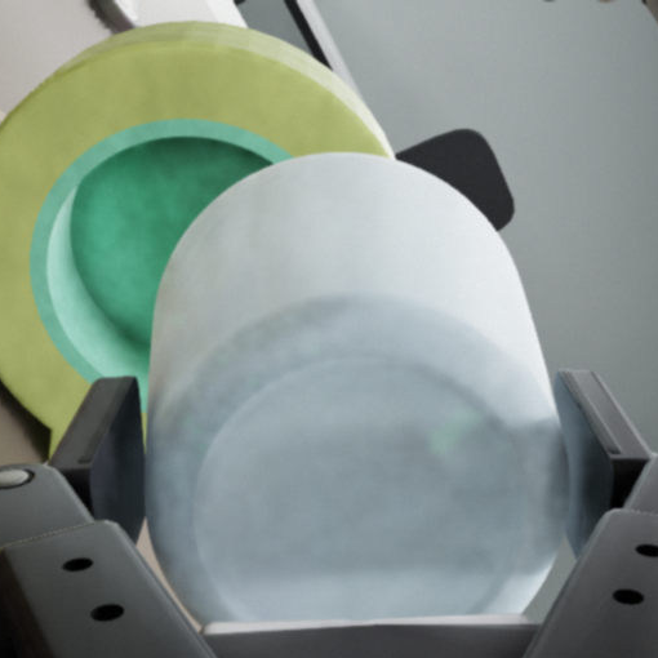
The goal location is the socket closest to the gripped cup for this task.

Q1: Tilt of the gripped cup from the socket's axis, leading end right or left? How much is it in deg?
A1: right, 1°
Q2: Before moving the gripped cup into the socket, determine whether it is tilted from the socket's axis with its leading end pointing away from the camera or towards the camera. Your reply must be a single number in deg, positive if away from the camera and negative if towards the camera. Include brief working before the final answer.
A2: If it were straight, the gripped cup would be seen about 23° from end-on
It's seen about 16° from end-on
Its back end leans 23 - 16 = 7° towards the camera, so its leading end points away from the camera
So: +7
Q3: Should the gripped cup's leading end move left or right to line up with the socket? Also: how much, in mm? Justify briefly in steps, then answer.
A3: Leading end at (342, 341), socket at (193, 279)
Gap along the axis ≈ 86.6 mm
Pushed straight in, it lands at (328, 217)
Its miss has a component of 129.7 px right
Scale that way ≈ 3.63 px/mm
Offset = 129.7 / 3.63 = 35.7 mm
So: left, 35.7 mm
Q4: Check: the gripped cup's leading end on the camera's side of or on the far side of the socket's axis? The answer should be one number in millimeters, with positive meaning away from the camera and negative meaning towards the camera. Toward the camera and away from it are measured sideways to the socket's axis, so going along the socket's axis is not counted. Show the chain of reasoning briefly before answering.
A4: Leading end at (342, 341), socket at (193, 279)
Gap along the axis ≈ 86.6 mm
Pushed straight in, it lands at (328, 217)
Its miss has a component of 73.4 px towards the camera
Scale that way ≈ 3.44 px/mm
Offset = 73.4 / 3.44 = 21.3 mm
So: -21.3
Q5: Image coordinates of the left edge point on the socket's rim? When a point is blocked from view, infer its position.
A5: (46, 266)
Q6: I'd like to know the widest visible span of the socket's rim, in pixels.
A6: 291 px
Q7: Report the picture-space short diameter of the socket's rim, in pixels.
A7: 268 px
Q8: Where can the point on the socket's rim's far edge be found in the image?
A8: (187, 407)
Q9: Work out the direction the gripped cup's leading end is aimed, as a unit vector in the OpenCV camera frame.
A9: [-0.07, -0.31, 0.95]
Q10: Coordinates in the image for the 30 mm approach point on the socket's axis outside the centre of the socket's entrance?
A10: (184, 319)
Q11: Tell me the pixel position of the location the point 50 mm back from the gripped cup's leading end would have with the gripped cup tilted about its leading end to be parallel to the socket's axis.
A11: (355, 462)
